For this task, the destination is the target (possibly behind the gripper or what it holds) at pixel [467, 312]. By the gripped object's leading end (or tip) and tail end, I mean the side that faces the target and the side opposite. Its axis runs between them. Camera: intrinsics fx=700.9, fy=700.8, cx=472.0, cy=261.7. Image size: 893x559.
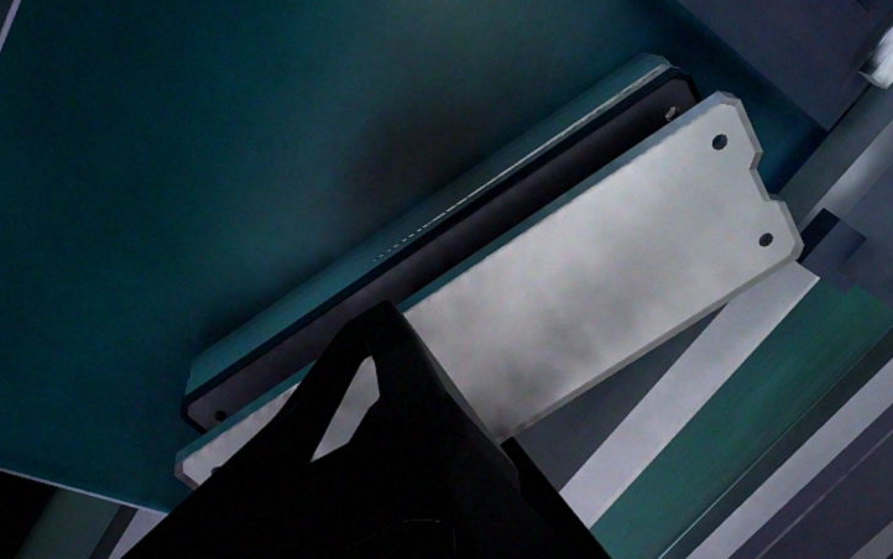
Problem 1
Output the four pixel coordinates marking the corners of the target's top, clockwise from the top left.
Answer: (172, 410), (685, 63), (757, 215), (295, 506)

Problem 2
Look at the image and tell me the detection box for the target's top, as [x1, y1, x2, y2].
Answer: [172, 63, 757, 506]

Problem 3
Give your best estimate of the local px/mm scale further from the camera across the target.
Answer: 2.9

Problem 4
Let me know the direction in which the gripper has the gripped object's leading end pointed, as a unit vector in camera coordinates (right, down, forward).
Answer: [-0.18, -0.45, 0.87]

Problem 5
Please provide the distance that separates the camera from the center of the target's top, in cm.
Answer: 19.9 cm

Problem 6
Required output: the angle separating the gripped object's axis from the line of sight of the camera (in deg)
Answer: 36.2 degrees

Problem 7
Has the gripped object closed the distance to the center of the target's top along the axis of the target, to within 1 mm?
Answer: no

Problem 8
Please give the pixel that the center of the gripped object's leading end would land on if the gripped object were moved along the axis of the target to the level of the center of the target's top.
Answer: (475, 313)

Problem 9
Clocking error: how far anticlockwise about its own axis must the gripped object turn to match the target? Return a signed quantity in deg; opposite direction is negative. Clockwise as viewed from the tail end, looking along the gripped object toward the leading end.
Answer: 0.4

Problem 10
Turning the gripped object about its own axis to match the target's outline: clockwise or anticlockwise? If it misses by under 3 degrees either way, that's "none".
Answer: none

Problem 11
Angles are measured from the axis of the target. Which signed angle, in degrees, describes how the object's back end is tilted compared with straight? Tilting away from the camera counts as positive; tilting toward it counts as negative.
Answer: -1.5°

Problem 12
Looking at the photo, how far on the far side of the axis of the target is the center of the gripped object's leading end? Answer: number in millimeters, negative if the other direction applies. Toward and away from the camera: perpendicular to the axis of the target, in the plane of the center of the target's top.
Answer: 1.3
